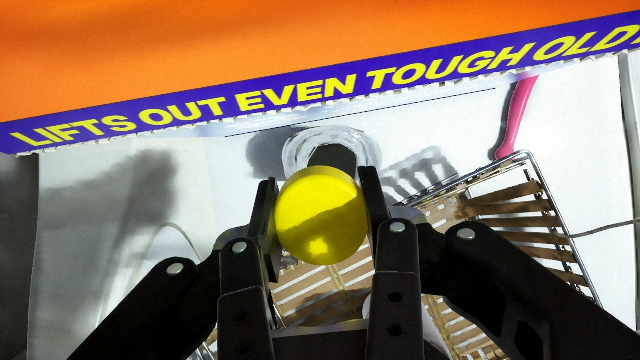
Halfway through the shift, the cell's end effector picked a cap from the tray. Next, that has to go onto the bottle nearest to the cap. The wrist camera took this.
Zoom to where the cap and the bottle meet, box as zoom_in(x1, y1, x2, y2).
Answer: zoom_in(190, 90, 410, 310)
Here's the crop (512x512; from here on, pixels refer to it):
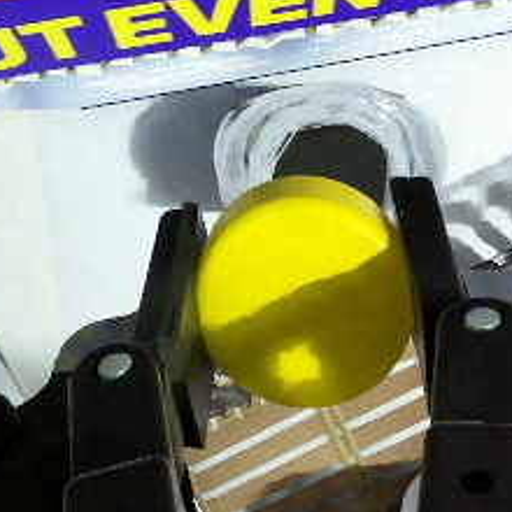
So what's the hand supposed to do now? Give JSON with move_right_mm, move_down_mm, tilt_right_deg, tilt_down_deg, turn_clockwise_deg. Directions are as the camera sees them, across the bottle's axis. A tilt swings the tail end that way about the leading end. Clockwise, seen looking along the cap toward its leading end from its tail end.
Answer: {"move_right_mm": 4.2, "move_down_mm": -12.6, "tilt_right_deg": -1, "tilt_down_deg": -7, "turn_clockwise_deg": 0}
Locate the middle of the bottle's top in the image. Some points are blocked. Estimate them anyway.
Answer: (332, 188)
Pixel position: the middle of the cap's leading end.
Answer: (305, 276)
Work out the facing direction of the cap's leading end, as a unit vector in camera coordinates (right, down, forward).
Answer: [0.03, -0.23, 0.97]
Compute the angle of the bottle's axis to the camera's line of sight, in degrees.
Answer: 5
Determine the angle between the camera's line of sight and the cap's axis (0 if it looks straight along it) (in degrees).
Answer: 18
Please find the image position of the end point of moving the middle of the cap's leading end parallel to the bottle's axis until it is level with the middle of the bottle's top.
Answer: (311, 250)
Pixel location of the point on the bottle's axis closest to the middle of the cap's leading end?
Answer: (330, 203)
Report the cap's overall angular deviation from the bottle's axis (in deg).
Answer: 7
